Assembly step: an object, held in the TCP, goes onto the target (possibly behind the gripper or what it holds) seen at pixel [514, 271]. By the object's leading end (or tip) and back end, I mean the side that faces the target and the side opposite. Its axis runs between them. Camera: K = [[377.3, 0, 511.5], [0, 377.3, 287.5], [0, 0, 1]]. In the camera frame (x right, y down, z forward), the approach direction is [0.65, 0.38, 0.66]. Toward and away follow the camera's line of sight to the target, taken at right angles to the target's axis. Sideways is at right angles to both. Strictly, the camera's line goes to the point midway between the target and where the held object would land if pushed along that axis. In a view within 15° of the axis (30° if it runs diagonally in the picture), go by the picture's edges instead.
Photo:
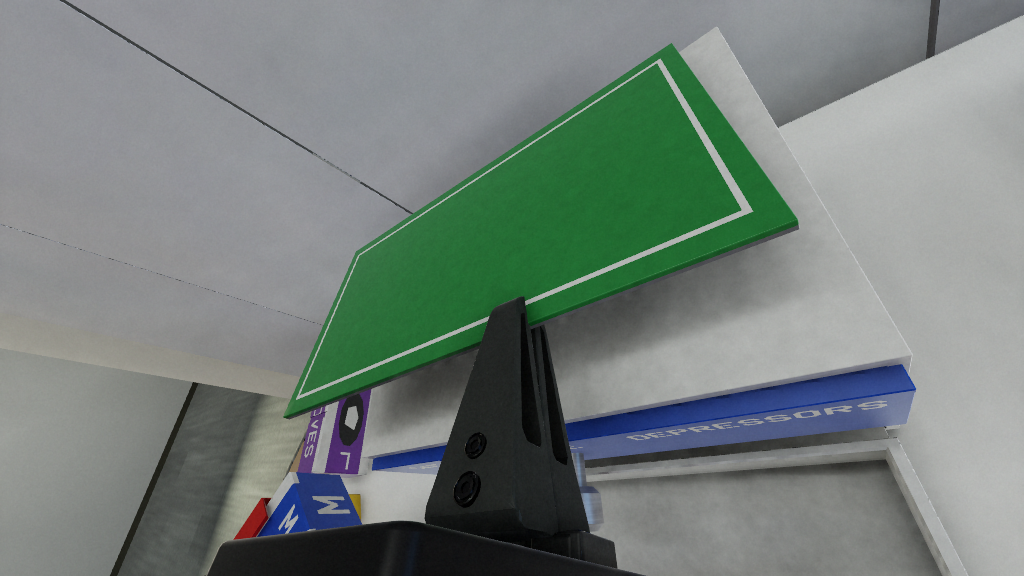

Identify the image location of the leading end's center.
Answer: (468, 248)

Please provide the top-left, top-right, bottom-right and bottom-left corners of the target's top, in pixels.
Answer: (396, 247), (717, 24), (916, 356), (360, 458)

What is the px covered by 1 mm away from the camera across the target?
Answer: 1.2

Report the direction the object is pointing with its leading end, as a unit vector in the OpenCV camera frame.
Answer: [0.59, 0.54, 0.60]

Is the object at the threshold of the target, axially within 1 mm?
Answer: No

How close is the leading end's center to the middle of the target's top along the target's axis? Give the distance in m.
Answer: 0.0336 m

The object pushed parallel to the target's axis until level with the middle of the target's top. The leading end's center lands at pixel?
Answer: (512, 275)

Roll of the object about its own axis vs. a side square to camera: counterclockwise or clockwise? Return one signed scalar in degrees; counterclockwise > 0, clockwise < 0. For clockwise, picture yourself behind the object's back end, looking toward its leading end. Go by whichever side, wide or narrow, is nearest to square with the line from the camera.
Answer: -36

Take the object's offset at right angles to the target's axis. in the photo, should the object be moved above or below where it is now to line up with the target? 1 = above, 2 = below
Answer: 1

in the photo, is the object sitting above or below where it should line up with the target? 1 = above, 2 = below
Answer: 2

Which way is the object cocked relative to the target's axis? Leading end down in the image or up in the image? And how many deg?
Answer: Down, 10°

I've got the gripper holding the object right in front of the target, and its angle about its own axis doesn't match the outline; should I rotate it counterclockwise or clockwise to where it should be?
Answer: Rotate it 3° clockwise.

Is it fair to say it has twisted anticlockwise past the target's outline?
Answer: Yes
